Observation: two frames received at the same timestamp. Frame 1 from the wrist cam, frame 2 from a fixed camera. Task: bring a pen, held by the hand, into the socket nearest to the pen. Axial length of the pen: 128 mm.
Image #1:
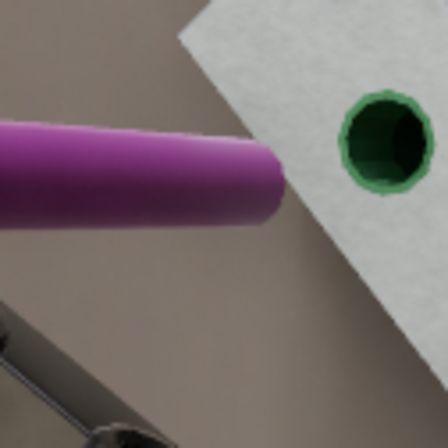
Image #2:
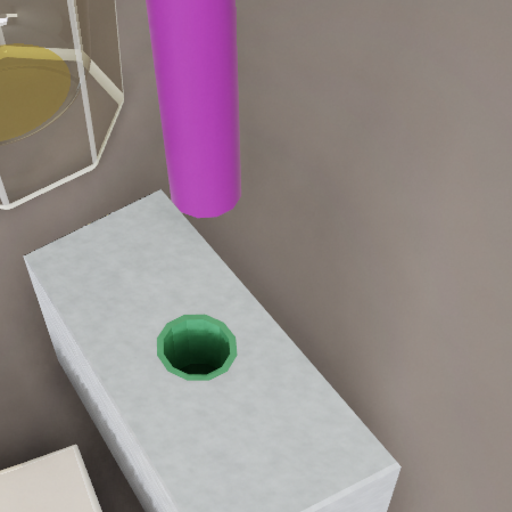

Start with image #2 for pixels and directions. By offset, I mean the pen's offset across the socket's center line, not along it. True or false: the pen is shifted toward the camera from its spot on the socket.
False
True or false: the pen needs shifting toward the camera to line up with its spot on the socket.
True
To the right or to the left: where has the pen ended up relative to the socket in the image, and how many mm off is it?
To the right, 2.7 mm
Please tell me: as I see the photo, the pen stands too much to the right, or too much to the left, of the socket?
Too much to the right
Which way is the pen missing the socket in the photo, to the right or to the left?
It's missing it to the right.
